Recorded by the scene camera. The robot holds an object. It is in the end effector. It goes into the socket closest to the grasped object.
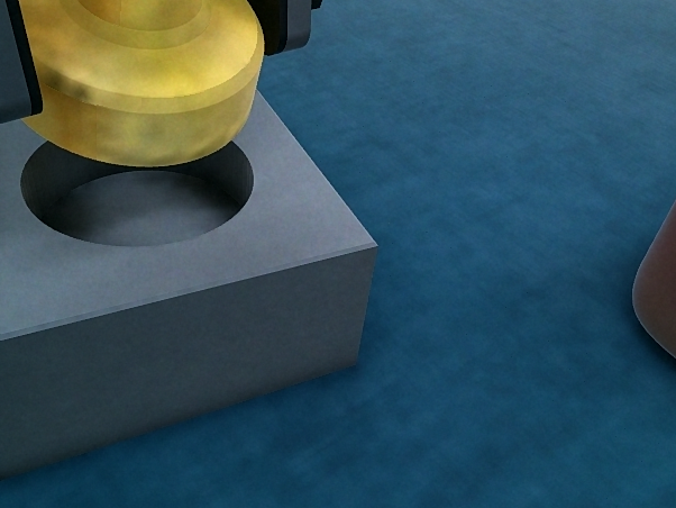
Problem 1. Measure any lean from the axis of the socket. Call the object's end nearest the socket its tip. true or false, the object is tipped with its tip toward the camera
false
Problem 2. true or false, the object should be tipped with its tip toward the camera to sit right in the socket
true
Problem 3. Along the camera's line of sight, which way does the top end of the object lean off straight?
Toward the camera
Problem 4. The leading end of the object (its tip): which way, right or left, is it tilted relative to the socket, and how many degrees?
Left, 7°
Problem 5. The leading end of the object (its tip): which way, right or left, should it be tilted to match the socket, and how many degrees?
Right, 7°
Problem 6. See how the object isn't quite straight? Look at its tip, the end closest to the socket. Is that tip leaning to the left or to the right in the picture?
Left
